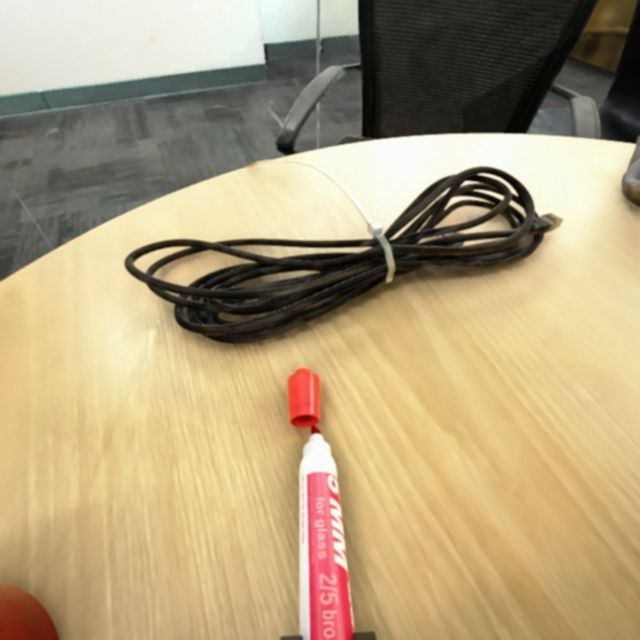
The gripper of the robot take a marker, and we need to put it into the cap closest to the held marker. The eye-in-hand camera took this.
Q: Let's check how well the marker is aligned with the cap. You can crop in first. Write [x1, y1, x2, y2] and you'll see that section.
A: [260, 390, 370, 500]
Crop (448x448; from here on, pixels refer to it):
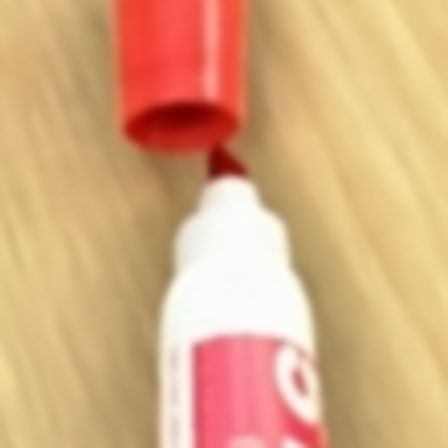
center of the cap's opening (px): (181,127)
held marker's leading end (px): (221,151)
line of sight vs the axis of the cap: 64°
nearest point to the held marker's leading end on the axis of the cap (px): (181,141)
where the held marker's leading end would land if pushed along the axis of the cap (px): (220,137)

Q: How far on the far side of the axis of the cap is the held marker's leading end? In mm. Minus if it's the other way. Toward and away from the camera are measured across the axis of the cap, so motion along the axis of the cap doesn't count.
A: 3.0

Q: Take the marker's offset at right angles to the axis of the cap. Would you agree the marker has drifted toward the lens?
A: No

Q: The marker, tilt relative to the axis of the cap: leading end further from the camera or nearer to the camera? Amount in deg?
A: 16° further

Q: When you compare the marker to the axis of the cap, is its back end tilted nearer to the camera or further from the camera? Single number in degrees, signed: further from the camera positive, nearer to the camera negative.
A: -16
